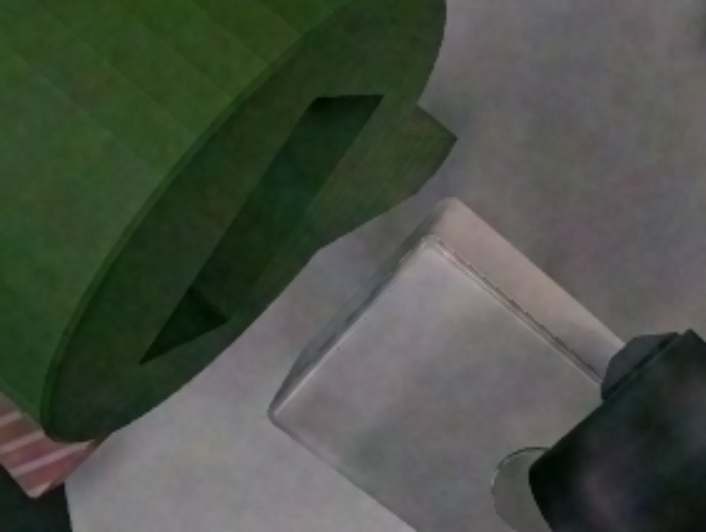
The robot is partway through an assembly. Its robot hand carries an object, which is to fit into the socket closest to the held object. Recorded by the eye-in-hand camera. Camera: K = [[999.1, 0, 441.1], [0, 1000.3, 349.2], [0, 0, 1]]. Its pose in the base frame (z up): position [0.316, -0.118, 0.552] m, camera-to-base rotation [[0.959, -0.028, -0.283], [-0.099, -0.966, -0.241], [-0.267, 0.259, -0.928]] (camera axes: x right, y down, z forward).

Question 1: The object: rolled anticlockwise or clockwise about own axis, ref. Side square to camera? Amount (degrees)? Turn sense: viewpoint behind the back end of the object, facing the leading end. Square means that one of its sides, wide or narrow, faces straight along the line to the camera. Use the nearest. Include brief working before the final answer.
Across its leading end, its midline runs from (279, 383) to (437, 207)
Square to the camera, that would run from (272, 399) to (436, 200)
So it's rolled about 24° anticlockwise
Answer: anticlockwise, 24°
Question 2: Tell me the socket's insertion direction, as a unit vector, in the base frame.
[-0.73, 0.69, 0.00]
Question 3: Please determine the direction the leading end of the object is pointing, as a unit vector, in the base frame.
[-0.65, 0.73, 0.22]
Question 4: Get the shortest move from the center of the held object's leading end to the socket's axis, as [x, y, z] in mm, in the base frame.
[4.2, 4.5, 15.1]
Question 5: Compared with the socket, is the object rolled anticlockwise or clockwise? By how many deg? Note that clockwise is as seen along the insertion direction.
anticlockwise, 1°
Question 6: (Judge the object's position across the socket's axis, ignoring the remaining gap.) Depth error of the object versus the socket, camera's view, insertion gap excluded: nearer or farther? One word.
farther
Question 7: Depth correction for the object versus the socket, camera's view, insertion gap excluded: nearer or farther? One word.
nearer
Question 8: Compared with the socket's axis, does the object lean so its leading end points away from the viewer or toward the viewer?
toward
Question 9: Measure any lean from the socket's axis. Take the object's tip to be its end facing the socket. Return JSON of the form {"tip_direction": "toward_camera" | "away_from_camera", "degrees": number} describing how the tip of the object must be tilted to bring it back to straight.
{"tip_direction": "away_from_camera", "degrees": 13}
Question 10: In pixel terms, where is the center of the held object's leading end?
(354, 299)
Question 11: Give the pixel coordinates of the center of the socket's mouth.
(265, 226)
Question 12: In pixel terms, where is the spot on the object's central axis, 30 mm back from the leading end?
(501, 421)
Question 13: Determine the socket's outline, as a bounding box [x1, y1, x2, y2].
[135, 93, 387, 368]
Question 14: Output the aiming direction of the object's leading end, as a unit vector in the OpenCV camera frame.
[-0.76, -0.63, -0.19]
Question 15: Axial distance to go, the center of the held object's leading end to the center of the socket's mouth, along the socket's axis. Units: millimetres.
13.4 mm
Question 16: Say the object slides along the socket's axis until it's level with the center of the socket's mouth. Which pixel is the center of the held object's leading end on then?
(286, 243)
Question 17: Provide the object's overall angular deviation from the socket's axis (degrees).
13°
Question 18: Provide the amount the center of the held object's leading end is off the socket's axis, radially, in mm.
16.3 mm
